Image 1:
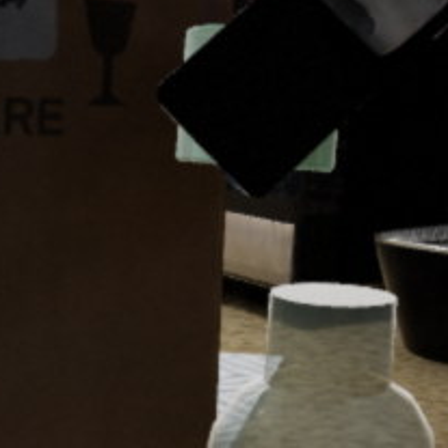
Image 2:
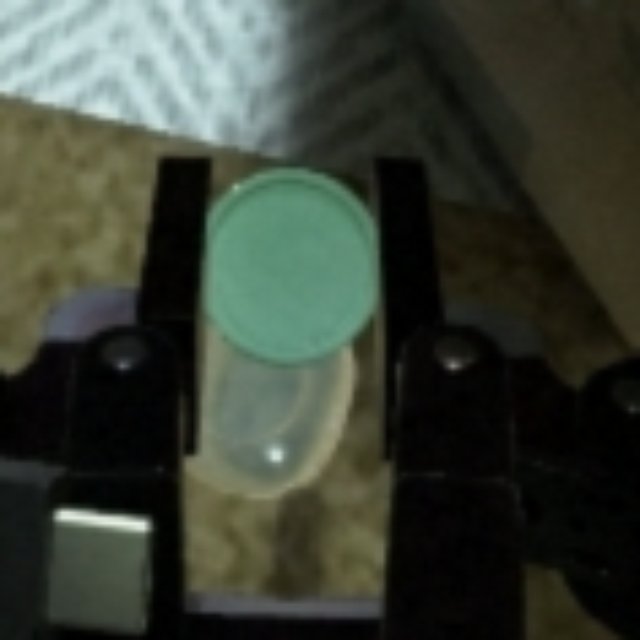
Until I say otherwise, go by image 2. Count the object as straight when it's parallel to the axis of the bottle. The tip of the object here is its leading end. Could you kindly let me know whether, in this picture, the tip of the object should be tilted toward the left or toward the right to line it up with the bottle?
The tip should be tilted toward the right.
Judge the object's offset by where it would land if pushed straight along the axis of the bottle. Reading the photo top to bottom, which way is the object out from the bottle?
Toward the top
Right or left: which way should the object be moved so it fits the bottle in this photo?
left
